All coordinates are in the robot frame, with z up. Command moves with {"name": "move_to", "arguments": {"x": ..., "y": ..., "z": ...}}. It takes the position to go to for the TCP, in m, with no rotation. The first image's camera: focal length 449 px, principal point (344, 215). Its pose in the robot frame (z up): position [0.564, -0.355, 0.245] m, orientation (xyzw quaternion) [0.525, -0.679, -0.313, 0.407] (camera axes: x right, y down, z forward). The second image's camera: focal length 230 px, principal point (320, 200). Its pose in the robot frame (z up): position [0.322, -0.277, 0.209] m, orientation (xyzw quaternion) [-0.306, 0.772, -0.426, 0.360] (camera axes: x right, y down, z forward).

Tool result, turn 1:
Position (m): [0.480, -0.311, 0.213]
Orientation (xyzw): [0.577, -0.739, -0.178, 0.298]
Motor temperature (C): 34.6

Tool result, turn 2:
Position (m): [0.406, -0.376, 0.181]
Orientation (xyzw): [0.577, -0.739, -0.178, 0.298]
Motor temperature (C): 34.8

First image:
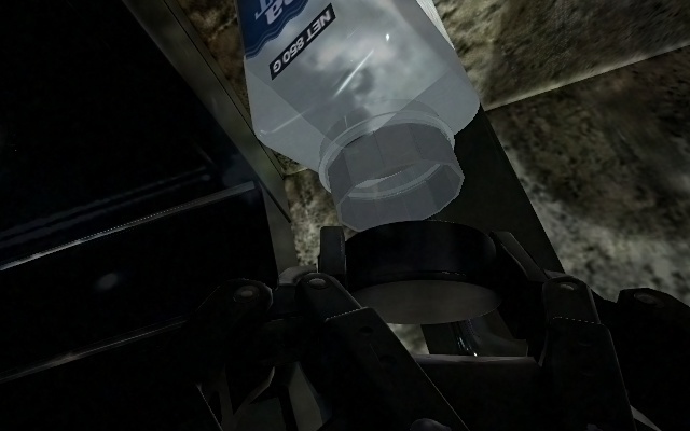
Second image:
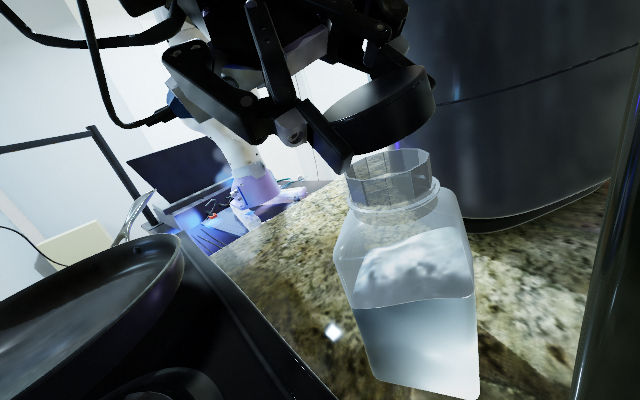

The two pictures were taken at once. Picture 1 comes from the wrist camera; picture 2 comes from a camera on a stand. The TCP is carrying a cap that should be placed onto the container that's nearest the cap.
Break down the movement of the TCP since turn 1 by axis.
[-0.074, -0.065, -0.032]
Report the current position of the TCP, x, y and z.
[0.406, -0.376, 0.181]
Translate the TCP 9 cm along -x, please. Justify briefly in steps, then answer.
Now at [0.406, -0.376, 0.181]
Move by [-0.090, 0.000, 0.000]
x: 0.406 - 0.090 = 0.316
y: -0.376 + 0.000 = -0.376
z: 0.181 + 0.000 = 0.181
Answer: {"name": "move_to", "arguments": {"x": 0.316, "y": -0.376, "z": 0.181}}
